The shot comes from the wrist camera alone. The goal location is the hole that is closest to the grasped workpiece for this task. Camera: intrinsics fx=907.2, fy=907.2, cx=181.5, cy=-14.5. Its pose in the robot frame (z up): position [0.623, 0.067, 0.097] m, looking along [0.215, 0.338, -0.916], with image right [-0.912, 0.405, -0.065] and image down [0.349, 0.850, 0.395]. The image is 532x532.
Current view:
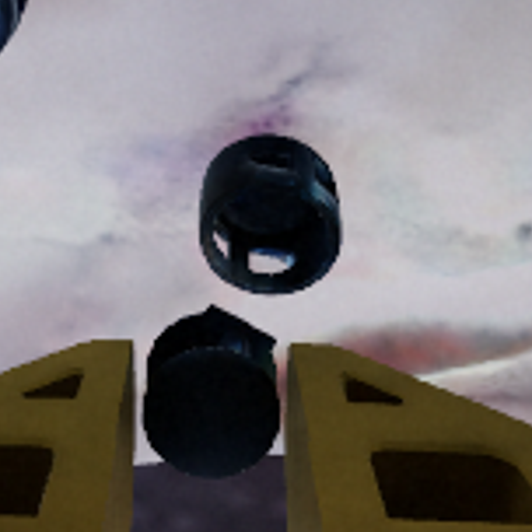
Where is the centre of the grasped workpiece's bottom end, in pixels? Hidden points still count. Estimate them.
[211, 370]

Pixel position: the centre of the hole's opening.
[270, 242]

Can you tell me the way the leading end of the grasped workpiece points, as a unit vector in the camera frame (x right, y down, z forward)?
[0.03, -0.18, 0.98]

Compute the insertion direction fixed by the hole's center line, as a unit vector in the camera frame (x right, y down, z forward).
[0.06, -0.39, 0.92]

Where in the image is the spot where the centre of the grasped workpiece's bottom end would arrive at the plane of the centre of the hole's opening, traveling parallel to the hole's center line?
[215, 275]

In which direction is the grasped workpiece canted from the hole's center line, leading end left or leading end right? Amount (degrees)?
Left, 2 degrees

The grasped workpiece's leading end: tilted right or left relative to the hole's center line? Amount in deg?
Left, 2 degrees

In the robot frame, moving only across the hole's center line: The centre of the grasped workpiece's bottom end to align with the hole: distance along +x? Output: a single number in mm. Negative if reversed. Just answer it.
-7.6

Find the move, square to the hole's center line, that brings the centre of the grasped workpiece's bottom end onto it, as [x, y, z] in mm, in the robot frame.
[-7.6, -2.1, 0.0]

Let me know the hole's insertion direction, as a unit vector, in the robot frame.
[0.00, 0.00, -1.00]

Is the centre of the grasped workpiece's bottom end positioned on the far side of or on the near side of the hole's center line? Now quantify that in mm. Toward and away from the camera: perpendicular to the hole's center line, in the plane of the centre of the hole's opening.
Far side, 4.9 mm

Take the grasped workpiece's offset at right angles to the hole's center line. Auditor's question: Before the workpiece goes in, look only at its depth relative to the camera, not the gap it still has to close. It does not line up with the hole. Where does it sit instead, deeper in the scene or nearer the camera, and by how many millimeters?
Deeper in the scene, 4.9 mm

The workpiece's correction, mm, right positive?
6.2 mm

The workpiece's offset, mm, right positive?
-6.2 mm

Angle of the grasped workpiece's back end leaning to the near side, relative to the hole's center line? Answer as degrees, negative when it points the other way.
13

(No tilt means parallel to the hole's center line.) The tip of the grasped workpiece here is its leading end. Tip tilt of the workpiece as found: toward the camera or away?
As found, the tip is tilted 13° away from the camera.
